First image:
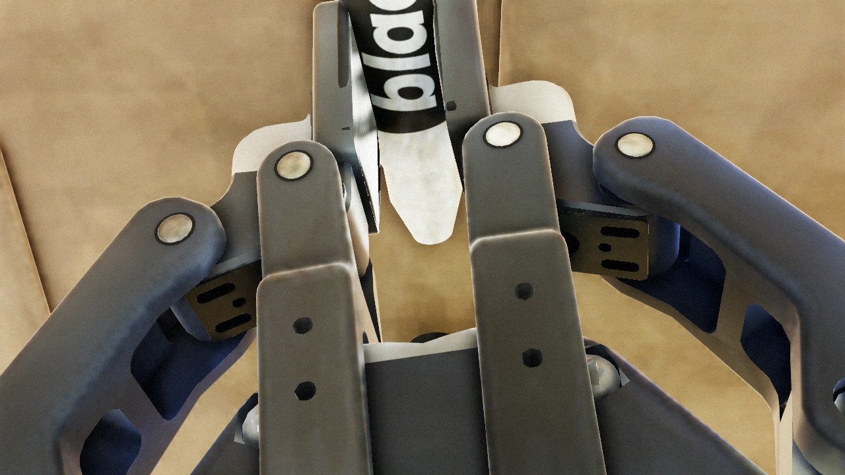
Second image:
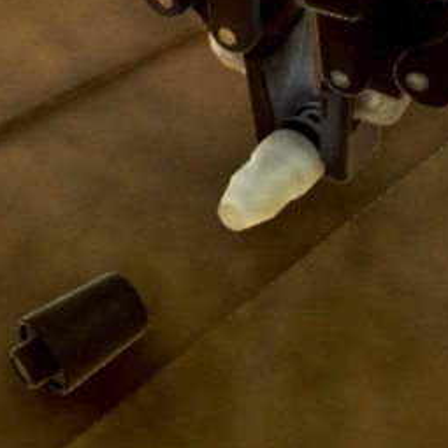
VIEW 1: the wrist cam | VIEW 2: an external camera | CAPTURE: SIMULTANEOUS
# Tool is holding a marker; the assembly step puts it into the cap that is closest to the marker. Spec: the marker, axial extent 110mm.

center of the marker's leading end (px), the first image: (432, 232)
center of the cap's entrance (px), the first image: (438, 354)
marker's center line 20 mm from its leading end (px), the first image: (418, 148)
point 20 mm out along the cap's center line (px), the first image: (442, 284)
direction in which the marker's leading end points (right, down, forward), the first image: [0.15, 0.79, 0.59]
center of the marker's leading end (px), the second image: (231, 217)
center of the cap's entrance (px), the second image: (126, 302)
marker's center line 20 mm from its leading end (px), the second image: (275, 174)
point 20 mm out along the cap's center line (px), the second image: (193, 259)
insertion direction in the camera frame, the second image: [-0.76, 0.45, -0.48]
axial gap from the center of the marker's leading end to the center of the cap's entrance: 35 mm
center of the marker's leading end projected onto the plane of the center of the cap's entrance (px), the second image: (118, 288)
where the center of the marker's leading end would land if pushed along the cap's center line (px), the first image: (426, 361)

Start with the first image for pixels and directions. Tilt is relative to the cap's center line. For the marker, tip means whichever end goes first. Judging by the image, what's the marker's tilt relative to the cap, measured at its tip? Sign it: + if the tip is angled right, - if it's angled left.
10°

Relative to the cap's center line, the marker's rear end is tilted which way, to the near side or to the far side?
near side

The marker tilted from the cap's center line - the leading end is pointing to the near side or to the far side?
far side

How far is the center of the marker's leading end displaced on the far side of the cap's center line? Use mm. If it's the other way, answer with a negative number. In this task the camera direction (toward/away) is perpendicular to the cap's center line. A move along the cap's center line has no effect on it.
-3

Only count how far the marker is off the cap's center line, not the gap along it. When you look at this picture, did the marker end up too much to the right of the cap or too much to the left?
left

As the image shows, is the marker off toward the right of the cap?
No
